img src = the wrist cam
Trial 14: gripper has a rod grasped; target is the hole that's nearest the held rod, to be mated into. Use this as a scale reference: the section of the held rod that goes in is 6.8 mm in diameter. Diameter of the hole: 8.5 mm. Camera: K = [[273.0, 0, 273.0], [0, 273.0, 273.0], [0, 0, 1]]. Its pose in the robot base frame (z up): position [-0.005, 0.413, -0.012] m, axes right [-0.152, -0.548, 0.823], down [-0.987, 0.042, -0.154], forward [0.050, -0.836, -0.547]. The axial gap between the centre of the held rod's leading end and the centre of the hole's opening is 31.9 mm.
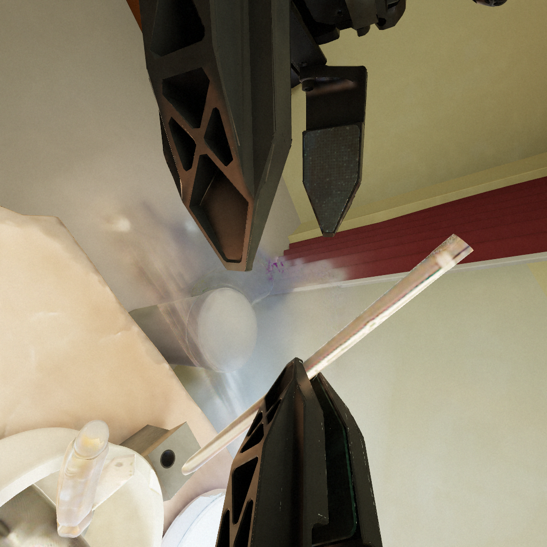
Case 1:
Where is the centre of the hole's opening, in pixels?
(167, 458)

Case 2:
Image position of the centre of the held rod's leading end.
(185, 470)

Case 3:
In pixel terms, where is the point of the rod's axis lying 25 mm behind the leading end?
(208, 450)

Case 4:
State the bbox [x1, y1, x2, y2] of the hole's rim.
[161, 451, 174, 466]

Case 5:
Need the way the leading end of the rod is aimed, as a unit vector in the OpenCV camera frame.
[-0.61, 0.68, 0.40]

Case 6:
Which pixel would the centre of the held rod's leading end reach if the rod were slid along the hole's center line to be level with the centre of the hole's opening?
(157, 480)

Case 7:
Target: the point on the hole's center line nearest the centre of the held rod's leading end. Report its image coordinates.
(195, 447)

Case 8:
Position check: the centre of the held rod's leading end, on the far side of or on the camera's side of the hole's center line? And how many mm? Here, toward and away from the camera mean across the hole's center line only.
8.2 mm to the camera's side

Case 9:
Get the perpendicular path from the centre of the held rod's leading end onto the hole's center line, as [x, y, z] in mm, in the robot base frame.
[6.0, -10.1, -2.6]

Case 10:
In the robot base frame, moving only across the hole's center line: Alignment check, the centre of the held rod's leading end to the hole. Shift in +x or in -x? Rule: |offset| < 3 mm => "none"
+x

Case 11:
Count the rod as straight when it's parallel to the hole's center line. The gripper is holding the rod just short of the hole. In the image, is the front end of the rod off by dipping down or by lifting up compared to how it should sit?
down

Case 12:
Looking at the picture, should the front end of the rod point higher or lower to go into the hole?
higher

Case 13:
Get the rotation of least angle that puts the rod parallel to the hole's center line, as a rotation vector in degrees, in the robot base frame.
[-1, -10, 1]

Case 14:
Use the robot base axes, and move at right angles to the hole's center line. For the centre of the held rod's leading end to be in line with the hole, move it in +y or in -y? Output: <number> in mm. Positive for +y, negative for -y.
-10.1
